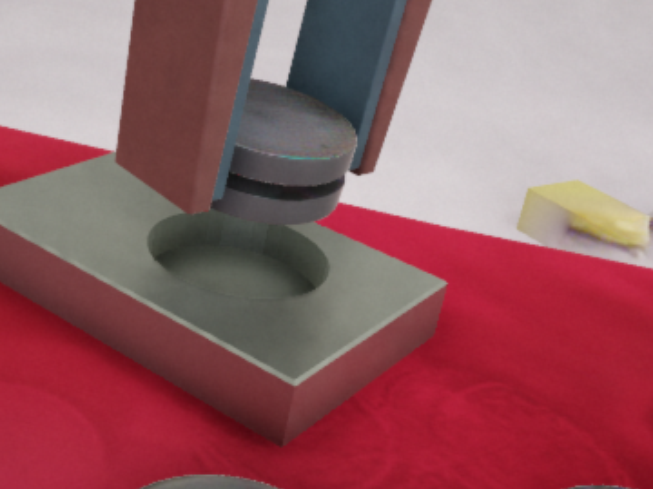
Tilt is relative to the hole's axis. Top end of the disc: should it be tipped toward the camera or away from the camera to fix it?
away
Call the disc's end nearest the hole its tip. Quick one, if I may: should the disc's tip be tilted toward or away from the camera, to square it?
Toward
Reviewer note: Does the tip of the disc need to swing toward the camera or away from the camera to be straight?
The tip needs to swing 3° toward the camera.
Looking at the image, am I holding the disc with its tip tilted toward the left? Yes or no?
Yes
